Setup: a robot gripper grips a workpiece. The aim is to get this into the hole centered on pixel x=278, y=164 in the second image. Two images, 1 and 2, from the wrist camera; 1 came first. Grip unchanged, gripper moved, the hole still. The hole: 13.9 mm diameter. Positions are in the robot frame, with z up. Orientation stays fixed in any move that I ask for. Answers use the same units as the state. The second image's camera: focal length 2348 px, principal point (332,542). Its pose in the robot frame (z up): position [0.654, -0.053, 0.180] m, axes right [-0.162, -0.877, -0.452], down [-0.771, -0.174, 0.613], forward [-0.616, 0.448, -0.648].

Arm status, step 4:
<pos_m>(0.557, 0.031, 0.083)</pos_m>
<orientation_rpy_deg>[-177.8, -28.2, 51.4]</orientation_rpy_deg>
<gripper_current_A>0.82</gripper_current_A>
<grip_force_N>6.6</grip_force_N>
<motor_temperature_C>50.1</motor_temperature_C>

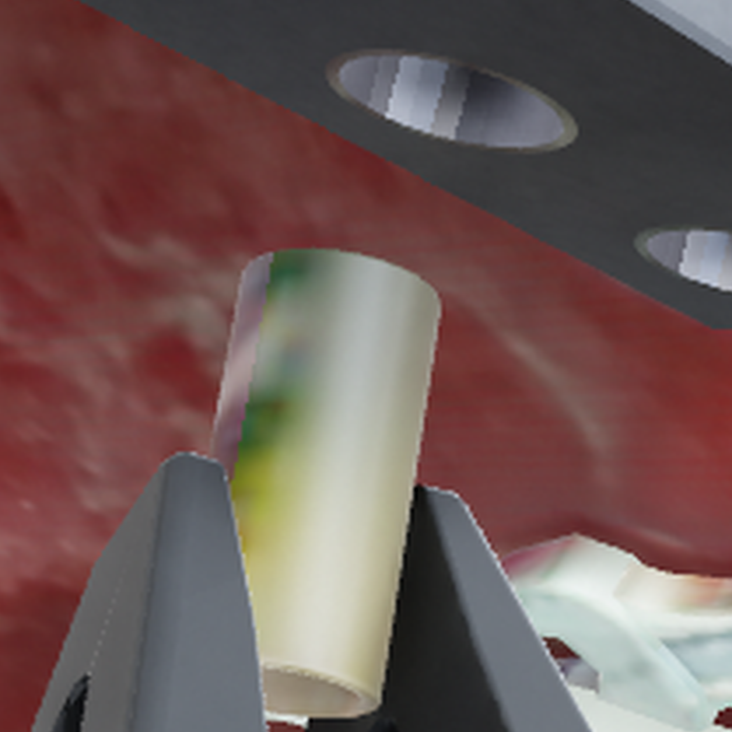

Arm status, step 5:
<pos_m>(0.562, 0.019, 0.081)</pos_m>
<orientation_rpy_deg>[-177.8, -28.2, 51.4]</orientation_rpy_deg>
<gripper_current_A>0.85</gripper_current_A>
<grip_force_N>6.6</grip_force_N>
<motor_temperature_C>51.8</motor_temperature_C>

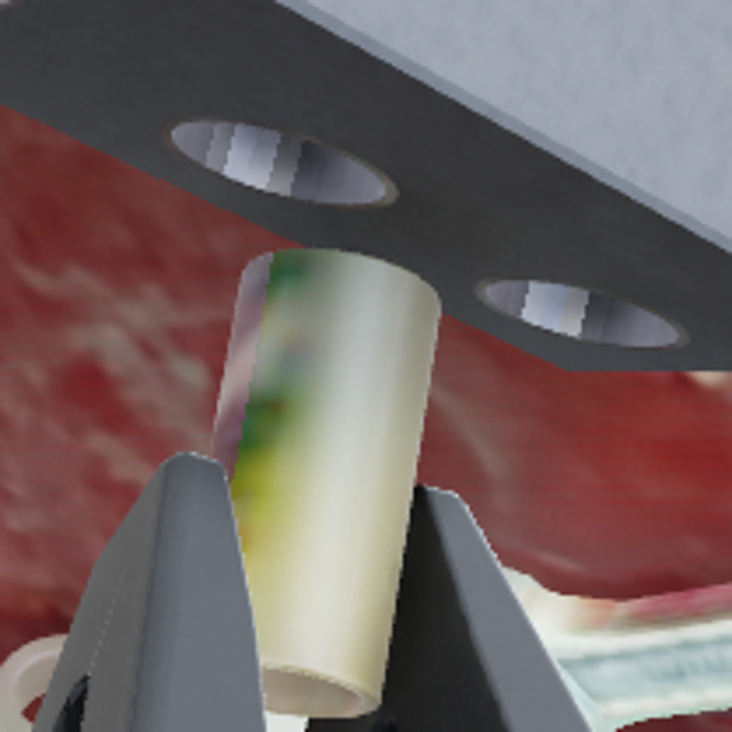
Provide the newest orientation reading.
[-177.8, -28.2, 51.4]
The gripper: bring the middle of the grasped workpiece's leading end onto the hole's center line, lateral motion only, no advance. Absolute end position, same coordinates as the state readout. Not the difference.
(0.567, 0.022, 0.085)
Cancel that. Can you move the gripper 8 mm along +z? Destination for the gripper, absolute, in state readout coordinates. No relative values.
(0.562, 0.019, 0.089)
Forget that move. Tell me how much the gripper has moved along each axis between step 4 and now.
(0.005, -0.012, -0.002)
